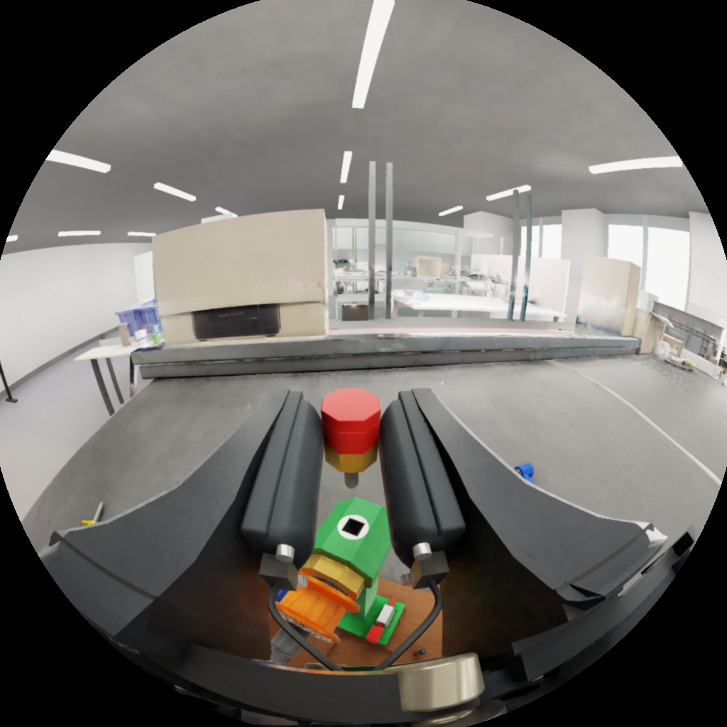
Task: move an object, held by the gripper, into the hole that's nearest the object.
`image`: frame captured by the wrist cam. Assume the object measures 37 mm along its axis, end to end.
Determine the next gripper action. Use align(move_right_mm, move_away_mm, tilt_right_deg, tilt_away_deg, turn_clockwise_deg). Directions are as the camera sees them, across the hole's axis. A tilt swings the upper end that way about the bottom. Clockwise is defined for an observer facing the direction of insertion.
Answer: align(0.0, -2.9, -1, 4, 0)
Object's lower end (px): [351, 485]
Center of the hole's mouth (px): [353, 526]
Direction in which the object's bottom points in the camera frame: [-0.02, 0.90, 0.43]
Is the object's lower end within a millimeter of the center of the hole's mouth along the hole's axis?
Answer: No
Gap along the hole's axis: 25 mm
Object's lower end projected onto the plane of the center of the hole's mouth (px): [353, 521]
